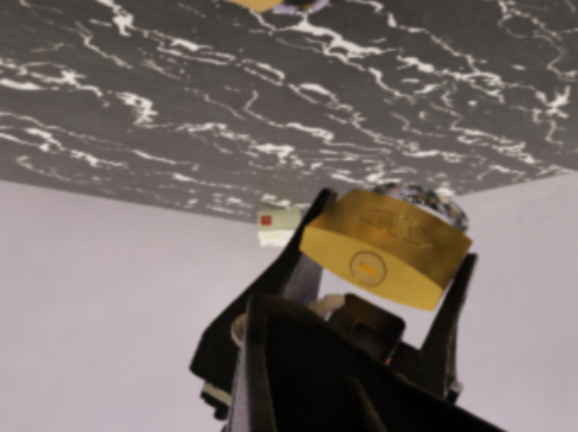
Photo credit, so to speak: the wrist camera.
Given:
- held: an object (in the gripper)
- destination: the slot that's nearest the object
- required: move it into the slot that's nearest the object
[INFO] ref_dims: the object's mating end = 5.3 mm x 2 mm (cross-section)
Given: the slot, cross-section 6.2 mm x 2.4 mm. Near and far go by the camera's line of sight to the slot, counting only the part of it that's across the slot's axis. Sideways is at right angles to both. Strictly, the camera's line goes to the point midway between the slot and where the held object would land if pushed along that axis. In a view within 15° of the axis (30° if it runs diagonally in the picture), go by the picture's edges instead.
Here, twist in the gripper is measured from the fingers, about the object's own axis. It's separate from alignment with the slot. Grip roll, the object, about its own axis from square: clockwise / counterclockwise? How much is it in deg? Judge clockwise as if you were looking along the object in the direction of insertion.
Unclear from this view: probably between 9° clockwise and 19° counterclockwise. A closer look or another angle would help.
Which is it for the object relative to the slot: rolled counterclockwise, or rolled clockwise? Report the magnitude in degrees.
Unclear from this view: probably between 9° clockwise and 19° counterclockwise. I'd look again from closer, or from another side.
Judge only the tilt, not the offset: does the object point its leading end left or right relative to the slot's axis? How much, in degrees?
right, 11°
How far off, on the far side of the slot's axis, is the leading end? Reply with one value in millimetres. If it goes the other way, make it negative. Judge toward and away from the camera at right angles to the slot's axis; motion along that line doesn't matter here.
-1.6
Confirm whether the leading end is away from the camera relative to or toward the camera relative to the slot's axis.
toward
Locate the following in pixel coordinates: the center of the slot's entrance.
[367, 269]
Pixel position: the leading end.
[341, 297]
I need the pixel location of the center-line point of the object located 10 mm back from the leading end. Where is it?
[322, 308]
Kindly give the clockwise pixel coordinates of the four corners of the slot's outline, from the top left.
[359, 261], [378, 270], [375, 276], [357, 268]
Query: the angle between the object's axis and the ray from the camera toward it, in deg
36°
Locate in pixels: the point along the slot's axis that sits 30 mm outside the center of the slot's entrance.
[327, 313]
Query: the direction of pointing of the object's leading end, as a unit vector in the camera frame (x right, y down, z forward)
[0.56, -0.31, 0.77]
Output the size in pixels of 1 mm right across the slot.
3.2
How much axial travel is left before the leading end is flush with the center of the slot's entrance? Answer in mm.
22.2 mm
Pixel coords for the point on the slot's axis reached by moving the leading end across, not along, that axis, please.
[338, 300]
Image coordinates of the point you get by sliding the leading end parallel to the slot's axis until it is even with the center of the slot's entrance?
[370, 265]
